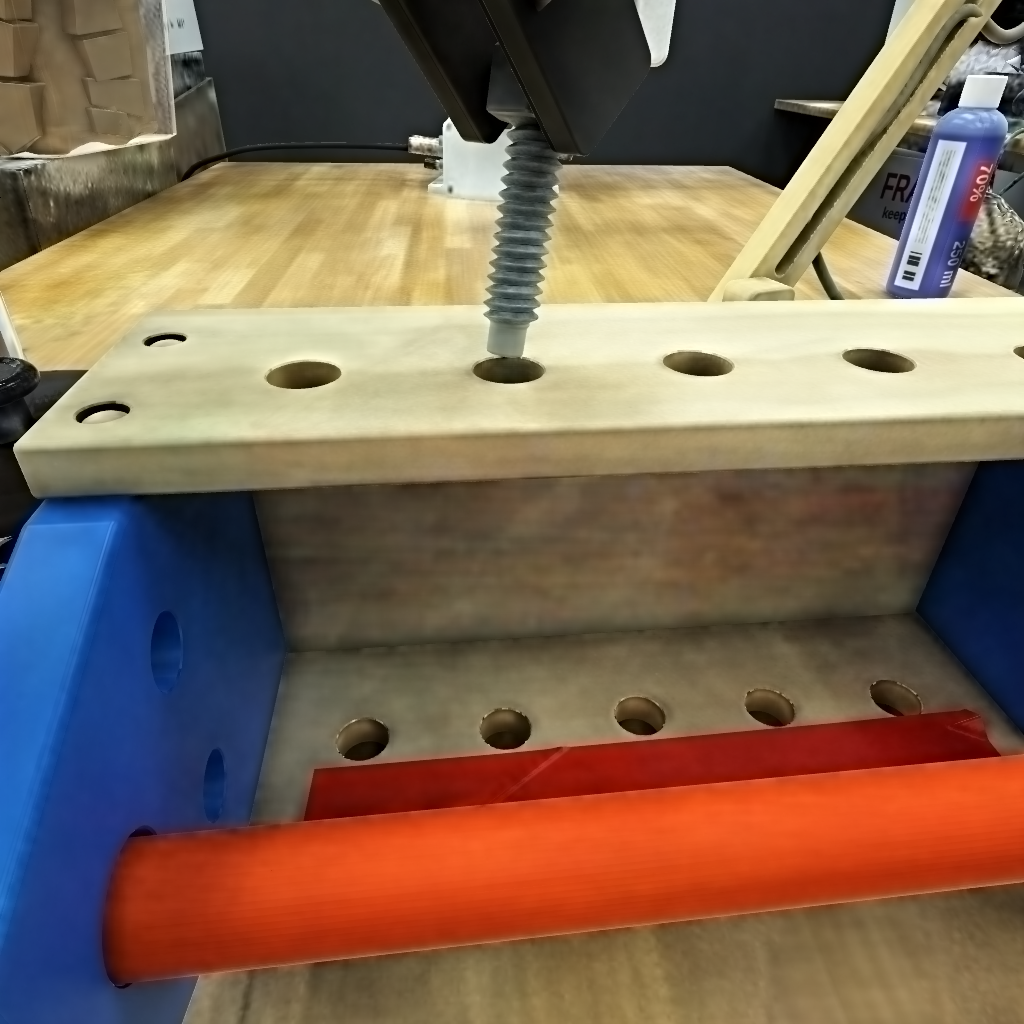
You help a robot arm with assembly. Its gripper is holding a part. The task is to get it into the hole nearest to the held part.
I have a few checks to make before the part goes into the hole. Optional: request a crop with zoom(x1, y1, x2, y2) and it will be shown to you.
zoom(370, 70, 740, 440)
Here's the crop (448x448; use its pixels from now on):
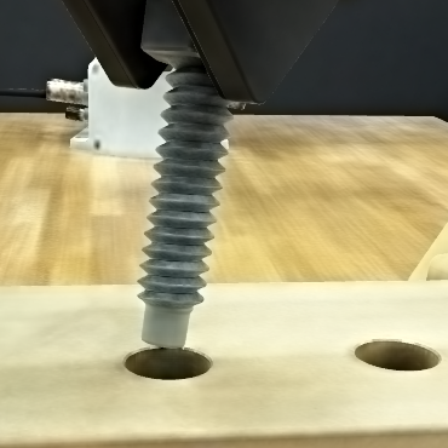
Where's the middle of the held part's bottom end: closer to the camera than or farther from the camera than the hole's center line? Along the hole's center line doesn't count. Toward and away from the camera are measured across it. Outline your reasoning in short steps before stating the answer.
Lower end at [162, 344], hole at [167, 362]
Gap along the axis ≈ 3.7 mm
Pushed straight in, it lands at [162, 365]
Its miss has a component of 3.5 px closer to the camera
Scale that way ≈ 2.3 px/mm
Offset = 3.5 / 2.3 = 1.5 mm
=> closer
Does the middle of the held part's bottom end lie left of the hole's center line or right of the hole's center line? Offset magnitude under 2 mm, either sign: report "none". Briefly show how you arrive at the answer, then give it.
Lower end at [162, 344], hole at [167, 362]
Gap along the axis ≈ 3.7 mm
Pushed straight in, it lands at [162, 365]
Its miss has a component of 5.4 px left
Scale that way ≈ 5.98 px/mm
Offset = 5.4 / 5.98 = 0.9 mm
=> none
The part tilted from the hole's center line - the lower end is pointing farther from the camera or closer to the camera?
closer
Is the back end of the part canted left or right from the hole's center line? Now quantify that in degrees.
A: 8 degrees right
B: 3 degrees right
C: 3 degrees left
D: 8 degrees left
A
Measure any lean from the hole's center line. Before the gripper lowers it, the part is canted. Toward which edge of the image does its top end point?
Right
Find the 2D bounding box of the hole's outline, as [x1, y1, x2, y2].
[125, 346, 210, 379]
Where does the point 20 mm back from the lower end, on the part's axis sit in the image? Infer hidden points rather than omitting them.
[182, 215]
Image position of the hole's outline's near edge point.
[167, 379]
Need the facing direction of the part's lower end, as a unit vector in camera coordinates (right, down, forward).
[-0.16, 0.92, 0.37]
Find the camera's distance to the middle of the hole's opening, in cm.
14.6 cm
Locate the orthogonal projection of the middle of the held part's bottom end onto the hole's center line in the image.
[168, 340]
